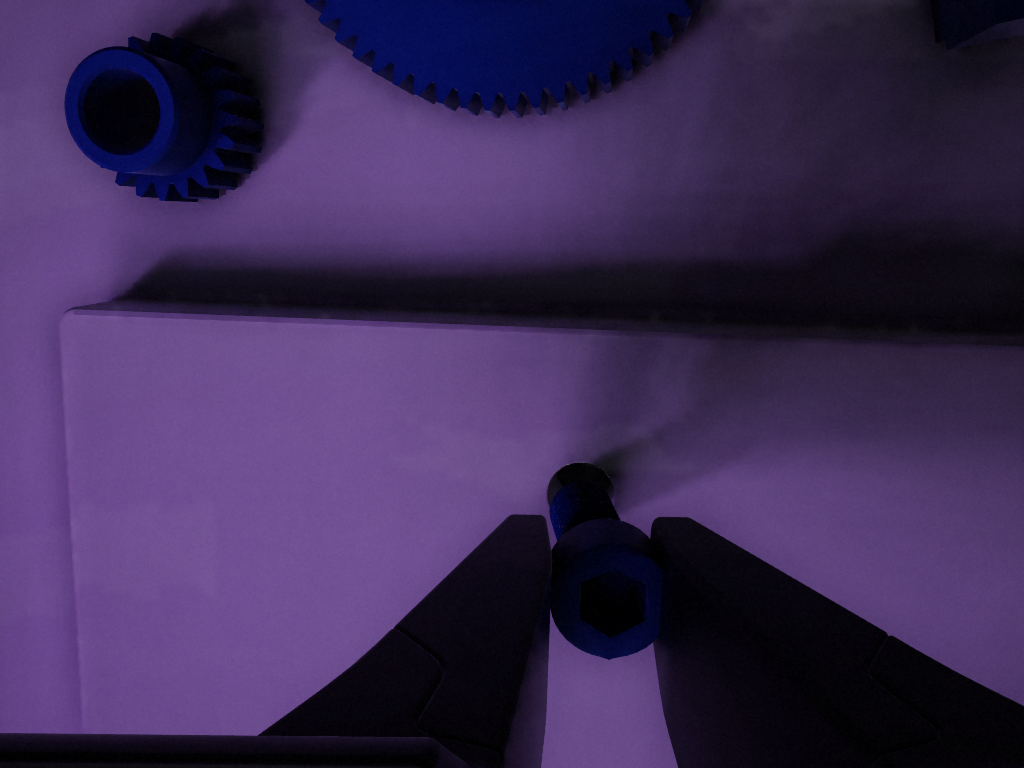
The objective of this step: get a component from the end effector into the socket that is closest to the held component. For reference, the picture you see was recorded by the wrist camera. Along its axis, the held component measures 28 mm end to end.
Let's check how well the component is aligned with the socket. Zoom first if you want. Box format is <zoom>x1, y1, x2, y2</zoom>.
<zoom>460, 380, 660, 580</zoom>
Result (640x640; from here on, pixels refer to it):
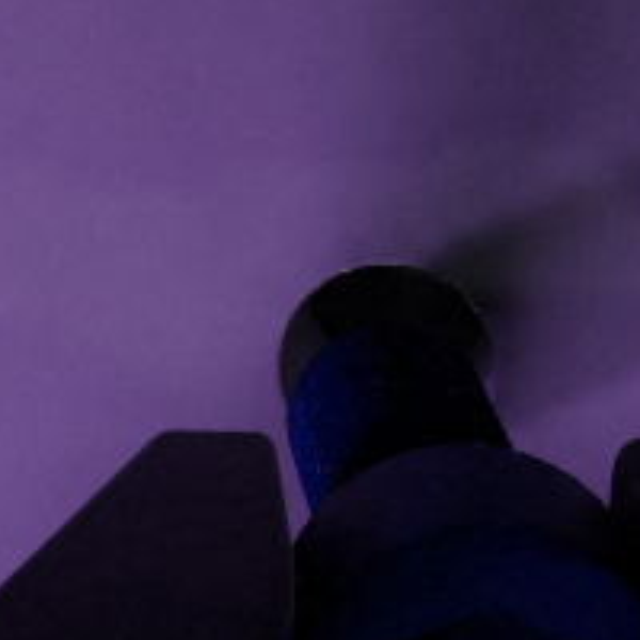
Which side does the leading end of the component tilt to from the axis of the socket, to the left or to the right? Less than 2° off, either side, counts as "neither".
left
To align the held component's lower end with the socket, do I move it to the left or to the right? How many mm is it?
0 mm
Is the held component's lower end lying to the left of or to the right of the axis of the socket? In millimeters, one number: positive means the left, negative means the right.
0
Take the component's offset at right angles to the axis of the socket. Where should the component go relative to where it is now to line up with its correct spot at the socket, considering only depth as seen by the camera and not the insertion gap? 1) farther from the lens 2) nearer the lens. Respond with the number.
2
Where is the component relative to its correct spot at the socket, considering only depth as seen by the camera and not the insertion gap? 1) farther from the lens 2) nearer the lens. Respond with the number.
1
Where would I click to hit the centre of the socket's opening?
x=386, y=369
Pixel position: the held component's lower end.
x=386, y=414
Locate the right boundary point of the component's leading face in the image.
x=486, y=428
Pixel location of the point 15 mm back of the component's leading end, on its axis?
x=417, y=555
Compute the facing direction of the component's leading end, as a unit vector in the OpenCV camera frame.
[-0.01, -0.21, 0.98]
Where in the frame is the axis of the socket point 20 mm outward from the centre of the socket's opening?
x=359, y=528
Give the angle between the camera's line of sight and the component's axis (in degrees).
20
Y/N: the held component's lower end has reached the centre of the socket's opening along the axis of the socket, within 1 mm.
no
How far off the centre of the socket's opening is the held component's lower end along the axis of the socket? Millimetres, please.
4 mm
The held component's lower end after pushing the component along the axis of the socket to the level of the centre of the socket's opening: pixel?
x=391, y=386
